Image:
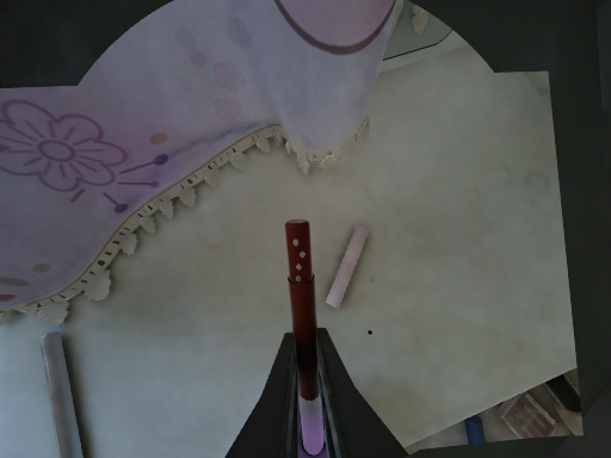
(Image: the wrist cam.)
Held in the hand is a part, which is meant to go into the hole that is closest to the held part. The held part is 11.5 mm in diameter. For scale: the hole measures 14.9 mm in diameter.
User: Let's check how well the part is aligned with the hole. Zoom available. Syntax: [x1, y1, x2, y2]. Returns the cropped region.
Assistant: [270, 338, 390, 458]
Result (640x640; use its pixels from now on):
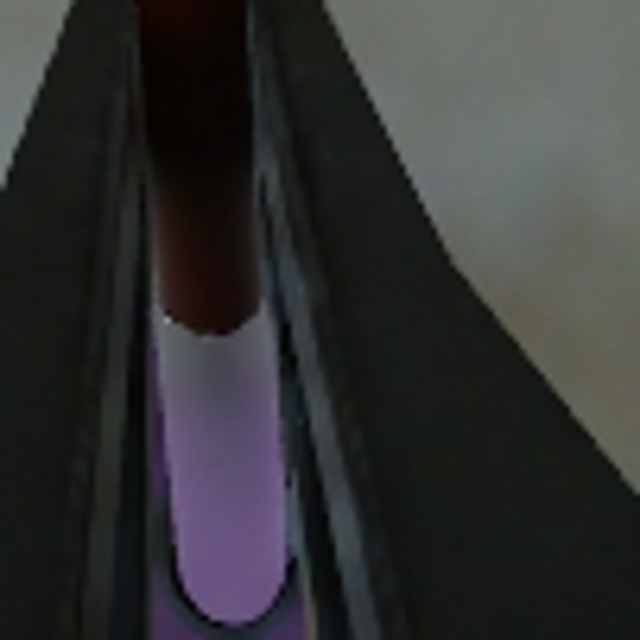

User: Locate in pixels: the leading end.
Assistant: (232,553)

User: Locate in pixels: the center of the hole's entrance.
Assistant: (230,533)

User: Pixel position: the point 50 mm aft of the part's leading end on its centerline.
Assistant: (206,201)

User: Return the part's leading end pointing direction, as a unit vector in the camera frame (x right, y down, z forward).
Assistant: [0.06, 0.96, 0.28]

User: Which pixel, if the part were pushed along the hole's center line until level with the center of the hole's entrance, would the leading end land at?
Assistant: (234,571)

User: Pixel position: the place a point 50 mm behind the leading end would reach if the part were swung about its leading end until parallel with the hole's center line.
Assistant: (202,246)

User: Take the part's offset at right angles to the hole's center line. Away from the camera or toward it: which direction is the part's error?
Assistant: Toward the camera.

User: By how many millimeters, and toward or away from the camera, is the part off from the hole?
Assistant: 3 mm toward the camera.

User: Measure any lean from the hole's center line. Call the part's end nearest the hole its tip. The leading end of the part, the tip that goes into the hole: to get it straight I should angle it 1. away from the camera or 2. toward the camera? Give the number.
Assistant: 1

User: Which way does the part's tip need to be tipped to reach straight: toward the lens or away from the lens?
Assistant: Away from the lens, by 4°.

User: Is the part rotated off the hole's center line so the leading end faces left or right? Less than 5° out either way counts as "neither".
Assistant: neither

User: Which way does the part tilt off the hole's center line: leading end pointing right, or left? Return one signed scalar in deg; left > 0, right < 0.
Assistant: 1
